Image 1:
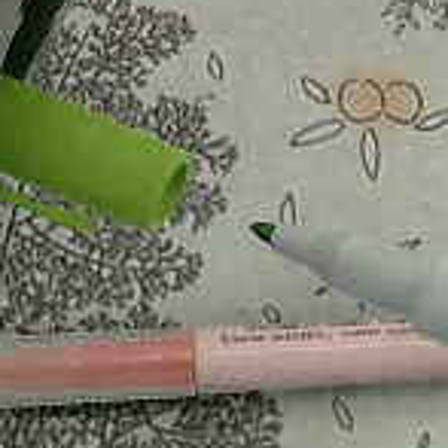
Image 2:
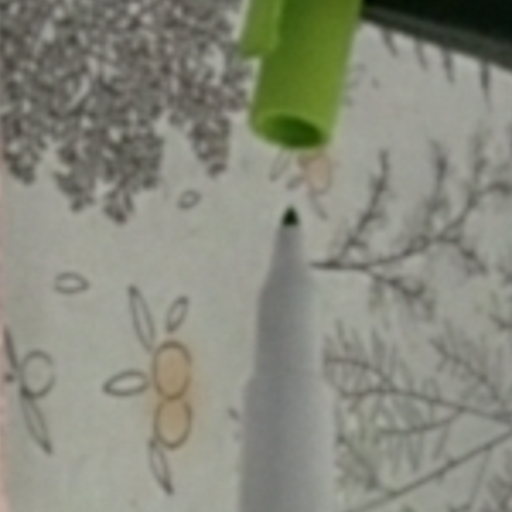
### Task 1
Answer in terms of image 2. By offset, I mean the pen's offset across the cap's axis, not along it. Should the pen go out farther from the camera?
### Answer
Yes
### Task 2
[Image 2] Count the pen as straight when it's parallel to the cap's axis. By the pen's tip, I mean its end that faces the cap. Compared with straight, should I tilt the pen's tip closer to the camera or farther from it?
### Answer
Closer to the camera.
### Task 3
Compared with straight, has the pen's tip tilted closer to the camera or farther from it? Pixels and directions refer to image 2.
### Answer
Farther from the camera.
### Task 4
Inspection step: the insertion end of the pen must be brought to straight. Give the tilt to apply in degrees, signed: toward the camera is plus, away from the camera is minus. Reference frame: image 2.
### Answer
10.0°
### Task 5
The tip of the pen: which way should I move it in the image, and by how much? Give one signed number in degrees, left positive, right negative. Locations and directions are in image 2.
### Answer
-9.1°
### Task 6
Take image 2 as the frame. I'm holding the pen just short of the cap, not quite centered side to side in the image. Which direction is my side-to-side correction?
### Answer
Leftward.
